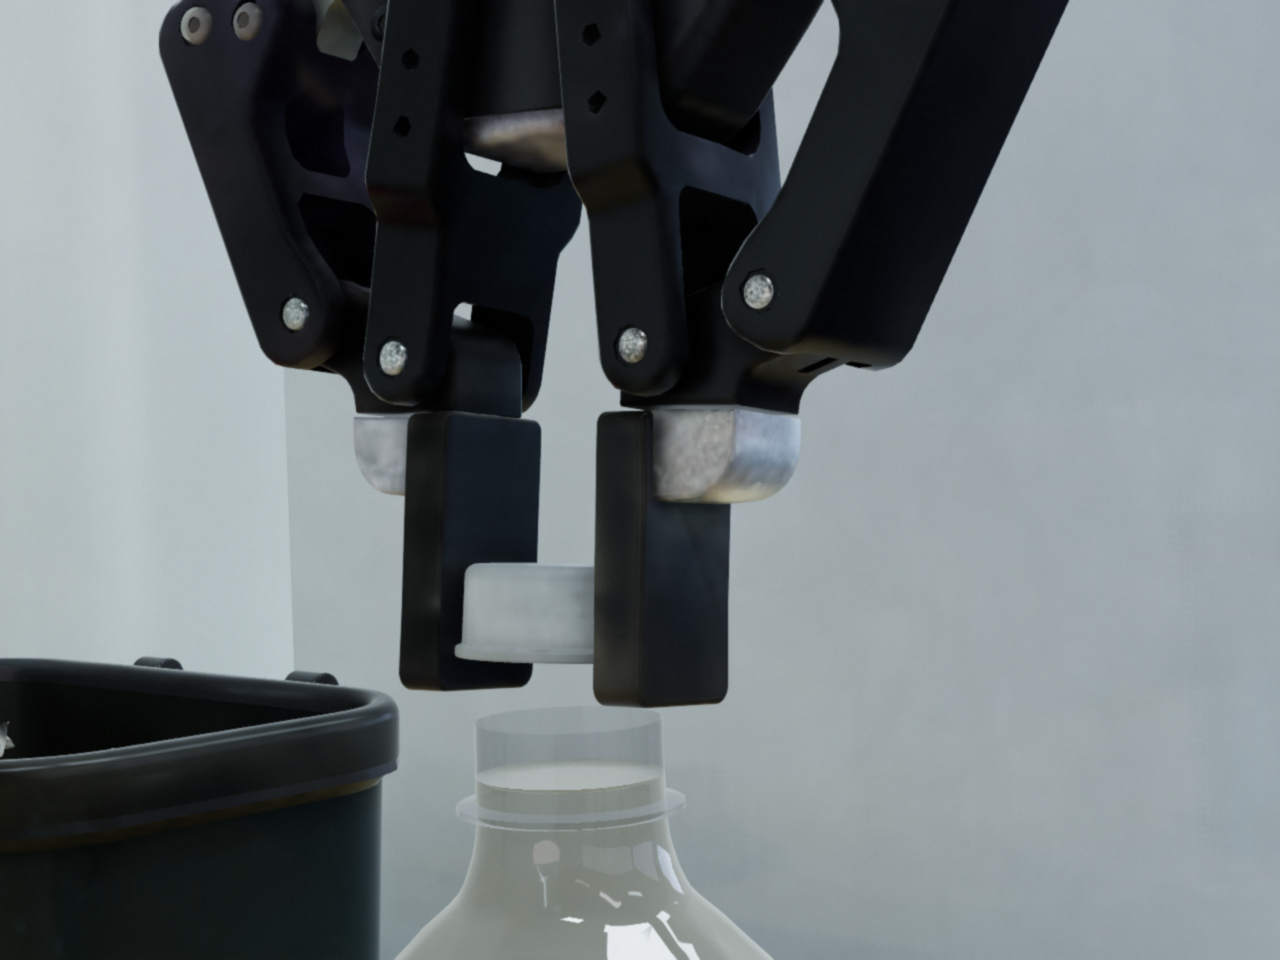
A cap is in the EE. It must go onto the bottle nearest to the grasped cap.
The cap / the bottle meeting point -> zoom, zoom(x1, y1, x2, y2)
zoom(370, 410, 770, 810)
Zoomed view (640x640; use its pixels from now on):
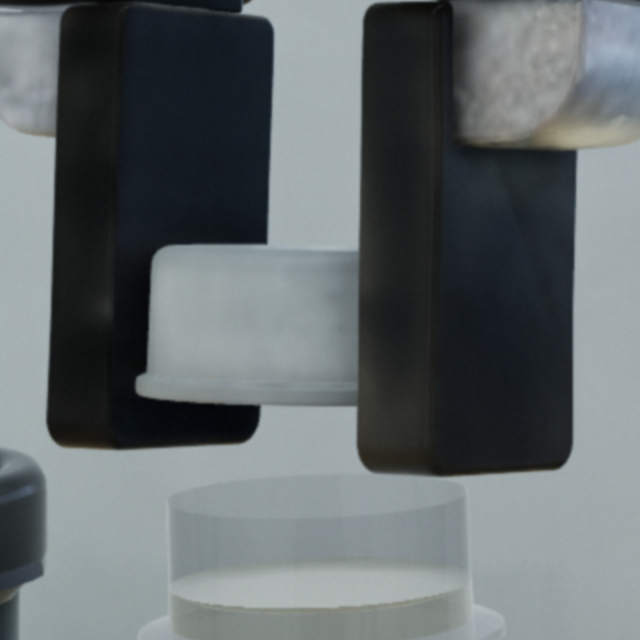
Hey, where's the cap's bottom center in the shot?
(311, 396)
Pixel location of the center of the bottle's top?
(320, 582)
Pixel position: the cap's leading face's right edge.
(487, 398)
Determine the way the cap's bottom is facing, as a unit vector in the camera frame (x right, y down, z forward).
[-0.01, 1.00, -0.02]
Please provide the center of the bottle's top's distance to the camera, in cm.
31.3 cm
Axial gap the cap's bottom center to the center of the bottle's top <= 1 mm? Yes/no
no
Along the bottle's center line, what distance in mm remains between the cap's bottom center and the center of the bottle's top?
16 mm
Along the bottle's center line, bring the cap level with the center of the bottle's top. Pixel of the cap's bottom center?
(318, 582)
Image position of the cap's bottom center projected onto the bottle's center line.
(314, 396)
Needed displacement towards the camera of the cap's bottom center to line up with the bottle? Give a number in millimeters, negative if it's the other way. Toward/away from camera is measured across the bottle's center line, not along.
0
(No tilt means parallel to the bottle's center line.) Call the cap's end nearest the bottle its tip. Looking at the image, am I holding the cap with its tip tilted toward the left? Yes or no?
Yes
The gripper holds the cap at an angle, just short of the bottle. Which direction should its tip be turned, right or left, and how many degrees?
Right, 3 degrees
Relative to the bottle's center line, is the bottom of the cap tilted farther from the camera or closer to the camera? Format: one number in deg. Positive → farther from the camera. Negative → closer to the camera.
-3
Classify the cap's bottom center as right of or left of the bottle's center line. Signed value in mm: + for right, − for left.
0
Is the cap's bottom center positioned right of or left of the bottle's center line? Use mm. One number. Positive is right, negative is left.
0
